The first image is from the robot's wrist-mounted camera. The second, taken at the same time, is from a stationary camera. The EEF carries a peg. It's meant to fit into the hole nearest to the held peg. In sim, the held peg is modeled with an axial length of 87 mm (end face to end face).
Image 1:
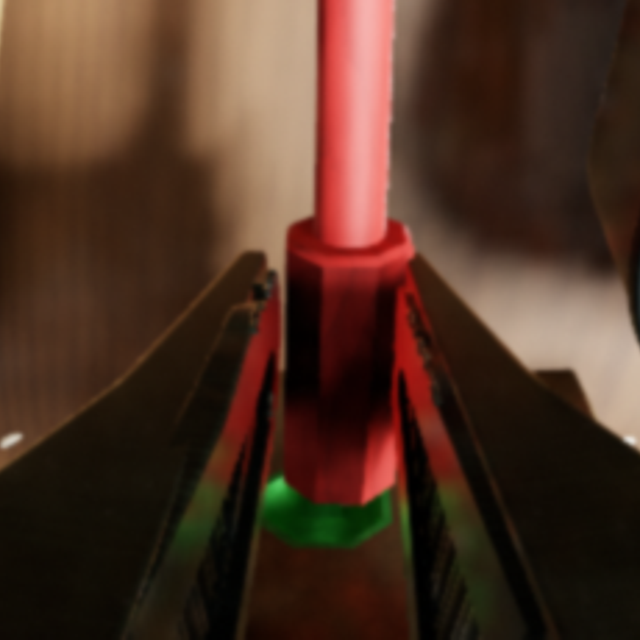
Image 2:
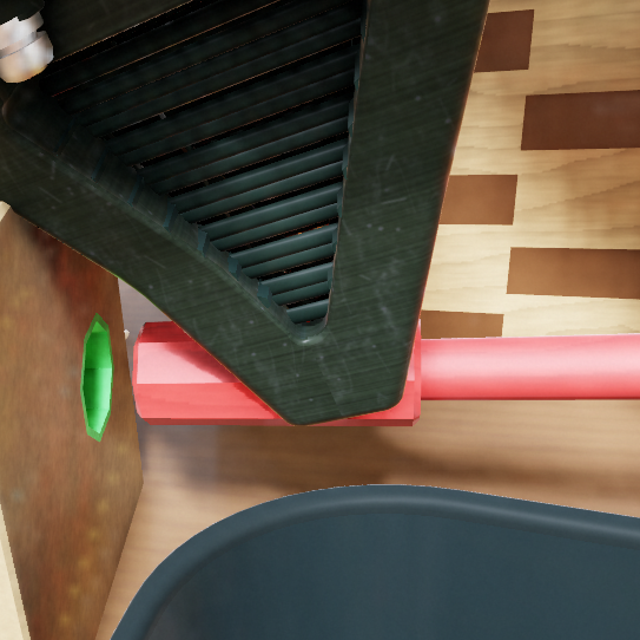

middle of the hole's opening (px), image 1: (322, 503)
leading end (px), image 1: (338, 473)
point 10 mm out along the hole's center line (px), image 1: (326, 449)
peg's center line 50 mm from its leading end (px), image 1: (352, 114)
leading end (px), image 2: (142, 374)
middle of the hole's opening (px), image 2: (98, 378)
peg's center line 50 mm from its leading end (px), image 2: (545, 368)
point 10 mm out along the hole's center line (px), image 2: (165, 378)
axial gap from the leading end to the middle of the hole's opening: 7 mm
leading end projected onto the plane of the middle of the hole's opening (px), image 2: (94, 373)
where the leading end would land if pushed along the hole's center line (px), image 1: (335, 512)

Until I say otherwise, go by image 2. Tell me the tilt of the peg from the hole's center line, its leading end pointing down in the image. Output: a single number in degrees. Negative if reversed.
1

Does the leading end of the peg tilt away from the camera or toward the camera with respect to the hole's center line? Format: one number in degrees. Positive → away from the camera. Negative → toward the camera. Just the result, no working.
0

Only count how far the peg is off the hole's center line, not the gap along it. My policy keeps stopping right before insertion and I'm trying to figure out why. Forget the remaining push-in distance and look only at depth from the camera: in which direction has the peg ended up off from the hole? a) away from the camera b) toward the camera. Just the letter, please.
b

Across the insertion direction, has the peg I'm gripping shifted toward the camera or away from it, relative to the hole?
It has shifted toward the camera.

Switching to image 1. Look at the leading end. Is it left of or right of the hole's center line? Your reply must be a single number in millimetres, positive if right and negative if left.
2

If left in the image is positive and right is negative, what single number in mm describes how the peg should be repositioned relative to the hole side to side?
+2 mm

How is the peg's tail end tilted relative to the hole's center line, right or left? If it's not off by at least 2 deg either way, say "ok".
ok
